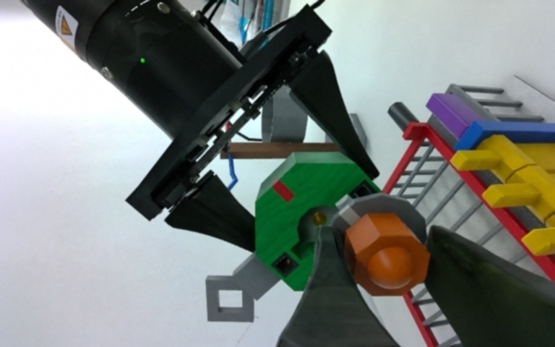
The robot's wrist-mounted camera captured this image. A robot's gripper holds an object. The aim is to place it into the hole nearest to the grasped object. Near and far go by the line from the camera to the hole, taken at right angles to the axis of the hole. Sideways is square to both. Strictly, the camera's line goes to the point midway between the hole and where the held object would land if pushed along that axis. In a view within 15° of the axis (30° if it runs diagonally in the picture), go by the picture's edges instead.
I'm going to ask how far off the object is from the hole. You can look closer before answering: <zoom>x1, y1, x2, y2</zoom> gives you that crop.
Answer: <zoom>220, 77, 490, 347</zoom>
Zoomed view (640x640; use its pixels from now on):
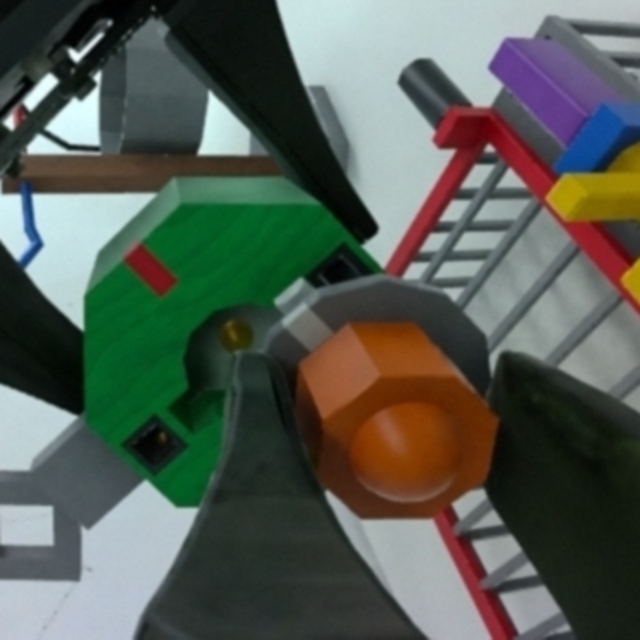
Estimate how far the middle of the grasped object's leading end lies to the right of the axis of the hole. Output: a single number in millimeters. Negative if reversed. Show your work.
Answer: Leading end at [345, 344], hole at [245, 363]
Gap along the axis ≈ 7.0 mm
Pushed straight in, it lands at [336, 332]
Its miss has a component of 94.5 px to the right
Scale that way ≈ 4.96 px/mm
Offset = 94.5 / 4.96 = 19.1 mm
Answer: +19.1
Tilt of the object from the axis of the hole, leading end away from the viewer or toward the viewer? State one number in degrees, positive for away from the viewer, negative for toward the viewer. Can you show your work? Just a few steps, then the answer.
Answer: If it were straight, the object would be seen about 26° from end-on
It's seen about 33° from end-on
Its rear end leans 33 - 26 = 7° away from the viewer, so its leading end points toward the viewer
Answer: -7
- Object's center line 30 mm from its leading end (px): [402, 442]
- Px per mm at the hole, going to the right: 4.9
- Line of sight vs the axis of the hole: 23°
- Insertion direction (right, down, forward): [0.02, -0.20, 0.98]
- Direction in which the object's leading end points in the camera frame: [0.00, -0.34, 0.94]
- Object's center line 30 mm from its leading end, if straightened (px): [400, 416]
